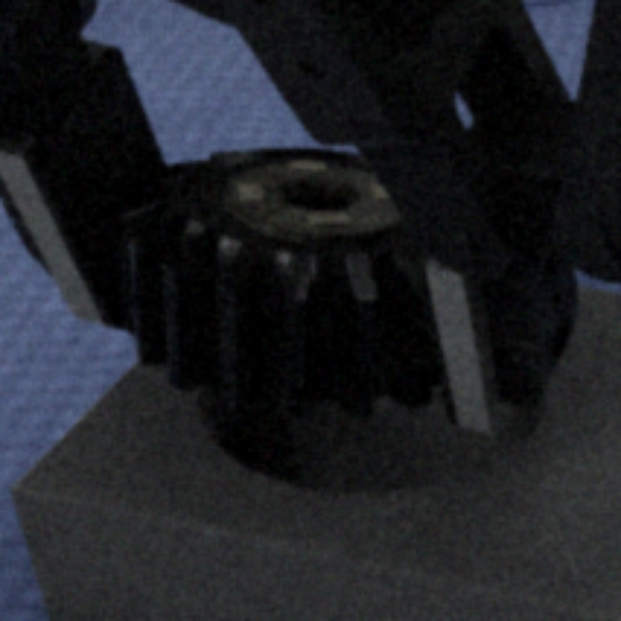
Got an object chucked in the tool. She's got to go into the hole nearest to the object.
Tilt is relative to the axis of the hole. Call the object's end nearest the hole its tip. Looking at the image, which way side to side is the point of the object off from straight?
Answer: Left

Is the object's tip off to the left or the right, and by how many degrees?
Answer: The left, 7°

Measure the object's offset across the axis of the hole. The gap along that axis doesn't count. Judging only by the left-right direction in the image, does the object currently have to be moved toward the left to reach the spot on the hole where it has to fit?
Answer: No

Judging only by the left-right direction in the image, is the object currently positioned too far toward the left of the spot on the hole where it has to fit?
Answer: Yes

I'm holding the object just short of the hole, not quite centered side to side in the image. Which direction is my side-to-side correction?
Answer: Rightward.

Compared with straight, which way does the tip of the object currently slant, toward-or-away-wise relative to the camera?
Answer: Toward the camera

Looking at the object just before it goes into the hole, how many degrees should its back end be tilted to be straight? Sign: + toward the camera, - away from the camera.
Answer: +6°
